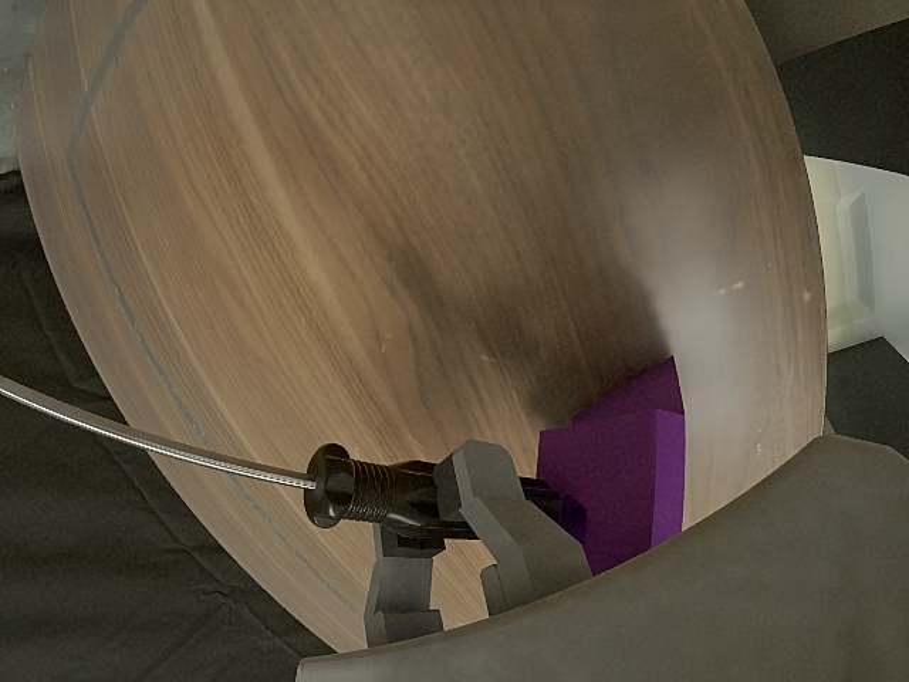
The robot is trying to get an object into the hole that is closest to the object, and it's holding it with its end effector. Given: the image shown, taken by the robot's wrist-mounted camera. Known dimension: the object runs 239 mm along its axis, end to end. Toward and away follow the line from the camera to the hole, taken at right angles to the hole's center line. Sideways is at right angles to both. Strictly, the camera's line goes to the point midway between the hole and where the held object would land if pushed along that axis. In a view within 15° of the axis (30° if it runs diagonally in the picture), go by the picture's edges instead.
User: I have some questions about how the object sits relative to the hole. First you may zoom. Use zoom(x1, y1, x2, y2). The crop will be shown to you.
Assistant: zoom(330, 370, 630, 670)
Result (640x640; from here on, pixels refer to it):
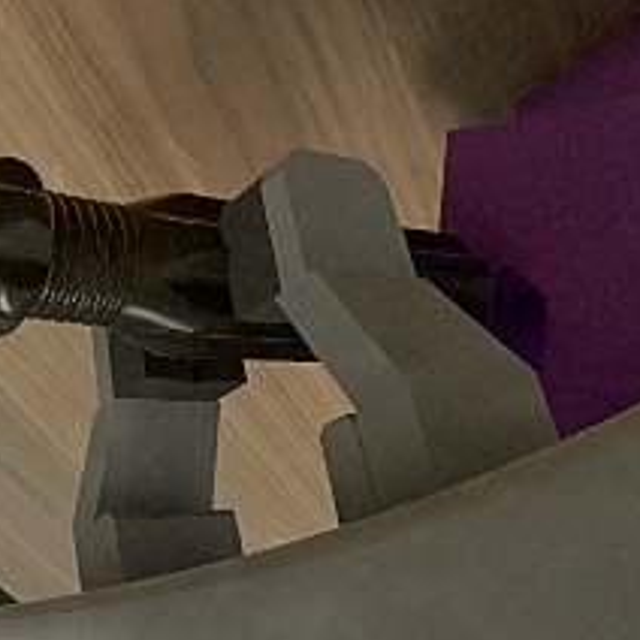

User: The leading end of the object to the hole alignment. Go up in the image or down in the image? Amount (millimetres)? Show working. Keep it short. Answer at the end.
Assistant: Leading end at [456, 297], hole at [501, 333]
Gap along the axis ≈ 2.7 mm
Pushed straight in, it lands at [468, 298]
Its miss has a component of 34.7 px up in the image
Scale that way ≈ 5.62 px/mm
Offset = 34.7 / 5.62 = 6.2 mm
So: Down, 6.2 mm

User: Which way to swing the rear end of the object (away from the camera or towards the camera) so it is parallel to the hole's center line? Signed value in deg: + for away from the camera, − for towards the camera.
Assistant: 13

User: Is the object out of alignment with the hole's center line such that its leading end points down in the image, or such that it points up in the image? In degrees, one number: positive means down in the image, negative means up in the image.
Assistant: 0

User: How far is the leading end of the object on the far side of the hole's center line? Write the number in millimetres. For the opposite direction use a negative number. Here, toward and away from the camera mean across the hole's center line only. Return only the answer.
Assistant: 10.0

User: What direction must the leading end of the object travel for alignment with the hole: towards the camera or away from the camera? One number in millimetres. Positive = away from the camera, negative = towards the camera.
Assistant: -10.0
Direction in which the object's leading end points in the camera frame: [0.79, 0.31, 0.53]
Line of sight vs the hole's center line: 50 degrees
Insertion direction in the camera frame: [0.90, 0.25, 0.35]
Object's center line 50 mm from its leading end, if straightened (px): [189, 274]
